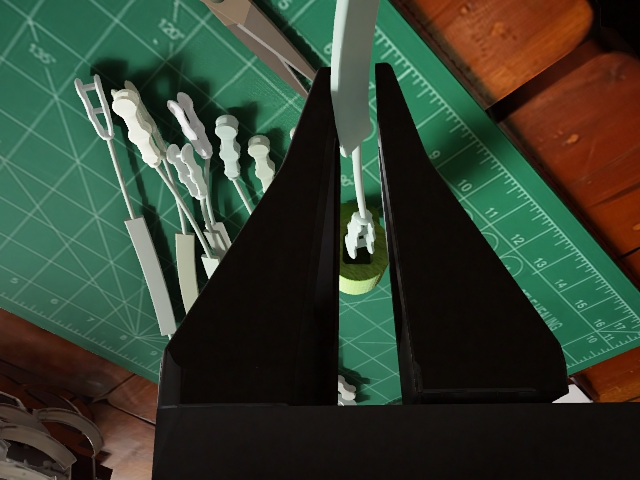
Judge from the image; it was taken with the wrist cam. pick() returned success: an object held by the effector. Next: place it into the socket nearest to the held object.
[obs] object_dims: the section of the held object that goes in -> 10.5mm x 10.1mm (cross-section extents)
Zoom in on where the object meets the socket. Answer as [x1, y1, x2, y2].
[320, 200, 420, 300]
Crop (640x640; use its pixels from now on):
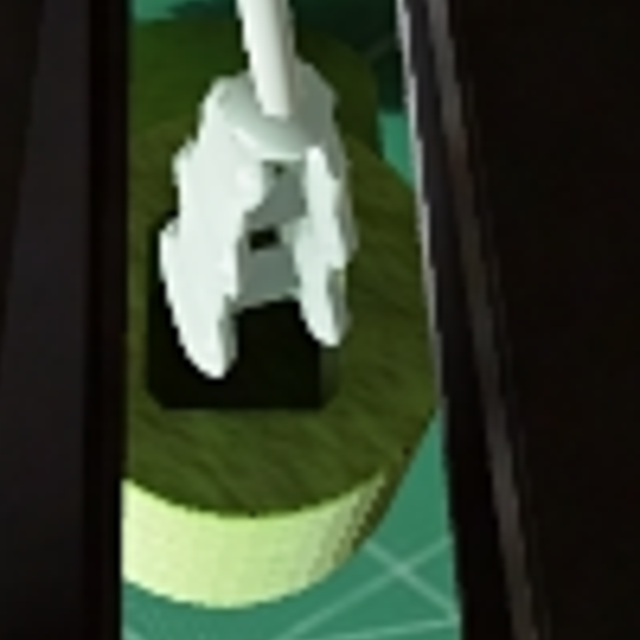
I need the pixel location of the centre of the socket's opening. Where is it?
(244, 310)
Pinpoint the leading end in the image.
(249, 305)
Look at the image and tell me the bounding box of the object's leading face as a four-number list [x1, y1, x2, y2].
[164, 241, 332, 377]
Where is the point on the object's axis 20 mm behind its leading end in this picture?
(281, 181)
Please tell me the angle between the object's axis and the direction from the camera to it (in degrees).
22
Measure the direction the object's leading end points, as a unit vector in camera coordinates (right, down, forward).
[-0.03, 0.37, 0.93]
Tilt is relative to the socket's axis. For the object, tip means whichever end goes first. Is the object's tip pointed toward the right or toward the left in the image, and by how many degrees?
Toward the left, 3°
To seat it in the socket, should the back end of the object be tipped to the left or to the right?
left
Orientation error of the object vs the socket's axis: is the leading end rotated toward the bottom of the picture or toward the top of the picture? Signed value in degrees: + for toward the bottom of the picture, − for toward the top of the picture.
8
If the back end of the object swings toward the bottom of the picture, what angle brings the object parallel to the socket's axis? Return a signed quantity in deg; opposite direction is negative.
8
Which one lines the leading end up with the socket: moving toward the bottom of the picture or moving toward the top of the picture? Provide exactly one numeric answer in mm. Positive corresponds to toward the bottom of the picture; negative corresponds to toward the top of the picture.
-2.0
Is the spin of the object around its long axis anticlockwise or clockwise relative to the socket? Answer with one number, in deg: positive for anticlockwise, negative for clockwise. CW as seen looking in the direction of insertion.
17
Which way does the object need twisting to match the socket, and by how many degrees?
Clockwise, 17°
